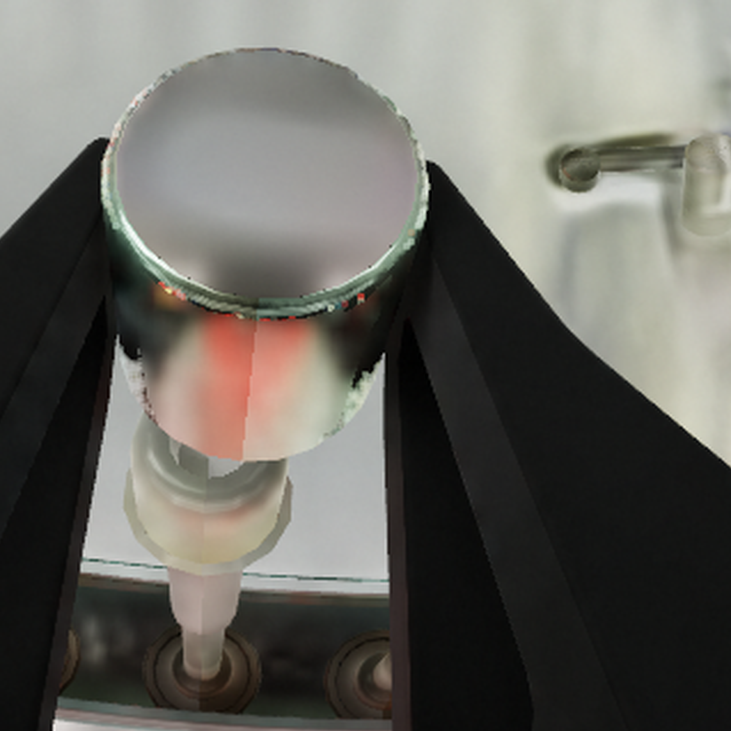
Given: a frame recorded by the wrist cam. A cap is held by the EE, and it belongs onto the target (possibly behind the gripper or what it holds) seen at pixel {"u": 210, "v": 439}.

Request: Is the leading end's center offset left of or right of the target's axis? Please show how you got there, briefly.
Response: Leading end at (250, 342), target at (210, 439)
Gap along the axis ≈ 36.5 mm
Pushed straight on, it lands at (237, 453)
Its miss has a component of 27.9 px right
Scale that way ≈ 8.02 px/mm
Offset = 27.9 / 8.02 = 3.5 mm
Answer: Right
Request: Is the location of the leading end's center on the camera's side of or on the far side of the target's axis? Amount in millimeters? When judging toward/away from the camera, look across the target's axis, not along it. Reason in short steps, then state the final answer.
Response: Leading end at (250, 342), target at (210, 439)
Gap along the axis ≈ 36.5 mm
Pushed straight on, it lands at (237, 453)
Its miss has a component of 12.2 px towards the camera
Scale that way ≈ 7.27 px/mm
Offset = 12.2 / 7.27 = 1.7 mm
Answer: 1.7 mm to the camera's side
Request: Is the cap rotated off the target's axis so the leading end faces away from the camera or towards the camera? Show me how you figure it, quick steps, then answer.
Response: Leading end at (250, 342)
30 mm back along its center line: (265, 181)
If it were straight, that would be at (267, 191)
The difference has a component of 9.6 px away from the camera
At about 10.84 px/mm, that's 9.6 / 10.84 = 0.9 mm
Its top leans asin(0.9 / 30) = 2° that way, so its leading end points towards the camera
Answer: Towards
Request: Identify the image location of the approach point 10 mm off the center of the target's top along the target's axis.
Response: (211, 413)
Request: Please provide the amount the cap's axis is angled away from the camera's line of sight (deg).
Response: 25
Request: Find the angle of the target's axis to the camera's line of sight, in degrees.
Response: 19
